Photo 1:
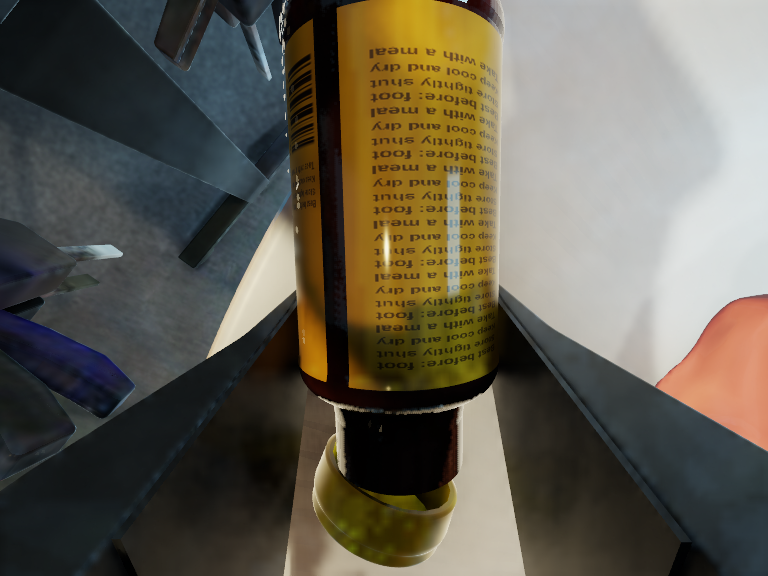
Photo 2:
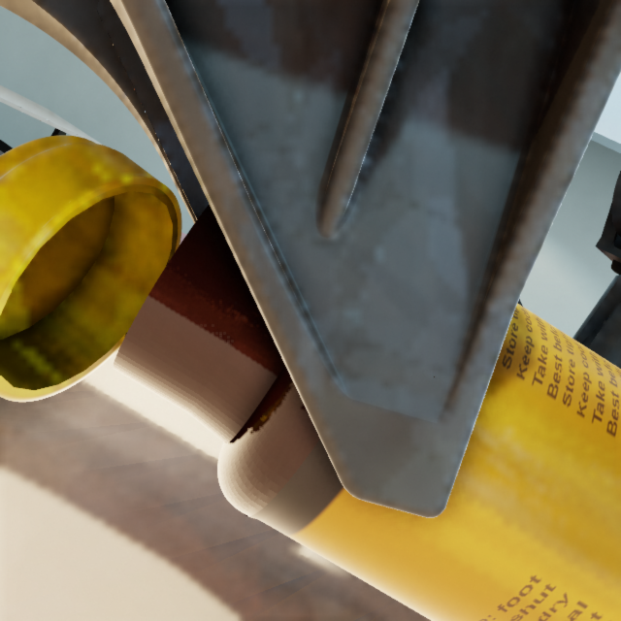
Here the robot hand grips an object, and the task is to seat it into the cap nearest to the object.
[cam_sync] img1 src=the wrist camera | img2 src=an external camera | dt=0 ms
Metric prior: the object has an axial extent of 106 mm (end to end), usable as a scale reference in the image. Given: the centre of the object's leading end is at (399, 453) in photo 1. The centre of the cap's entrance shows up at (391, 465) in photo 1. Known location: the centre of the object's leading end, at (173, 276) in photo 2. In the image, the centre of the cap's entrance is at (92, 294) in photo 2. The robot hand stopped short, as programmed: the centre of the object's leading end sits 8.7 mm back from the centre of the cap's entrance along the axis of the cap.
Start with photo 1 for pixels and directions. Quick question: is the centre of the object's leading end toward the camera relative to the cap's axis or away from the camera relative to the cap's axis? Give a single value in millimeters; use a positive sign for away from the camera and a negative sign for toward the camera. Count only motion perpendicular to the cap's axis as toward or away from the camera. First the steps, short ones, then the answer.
Photo 1: leading end at (399, 453), cap at (391, 465)
Photo 2: leading end at (173, 276), cap at (92, 294)
Let g be the gap along the axis, d the offset away from photo 1's camera, and s the offset to the right in photo 1
s ≈ 0.8 mm
In photo 1 it looks 3.4 mm out along the axis: 0.89 g + 0.46 d = 3.4
In photo 2 it looks -9.4 mm across the axis (down is positive): 1.0 d - 0.09 s = -9.4
Solving: g = 8.6 mm, d = -9.3 mm
Answer: -9.3
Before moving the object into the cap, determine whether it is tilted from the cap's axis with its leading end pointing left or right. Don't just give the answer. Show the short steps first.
Leading end at (399, 453)
50 mm back along its center line: (396, 264)
If it were straight, that would be at (463, 275)
The difference has a component of 65.1 px left
At about 3.96 px/mm, that's 65.1 / 3.96 = 16.4 mm
Its rear end leans asin(16.4 / 50) = 19° that way, so its leading end points right
Answer: right
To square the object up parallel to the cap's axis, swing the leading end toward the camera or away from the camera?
toward
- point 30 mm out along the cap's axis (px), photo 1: (426, 370)
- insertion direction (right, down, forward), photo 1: [-0.33, 0.94, 0.06]
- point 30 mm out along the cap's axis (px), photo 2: (243, 407)
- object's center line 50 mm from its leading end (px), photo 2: (446, 444)
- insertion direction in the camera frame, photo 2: [-0.80, -0.54, 0.27]
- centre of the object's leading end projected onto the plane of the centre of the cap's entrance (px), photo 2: (131, 246)
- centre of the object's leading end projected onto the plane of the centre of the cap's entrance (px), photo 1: (388, 483)
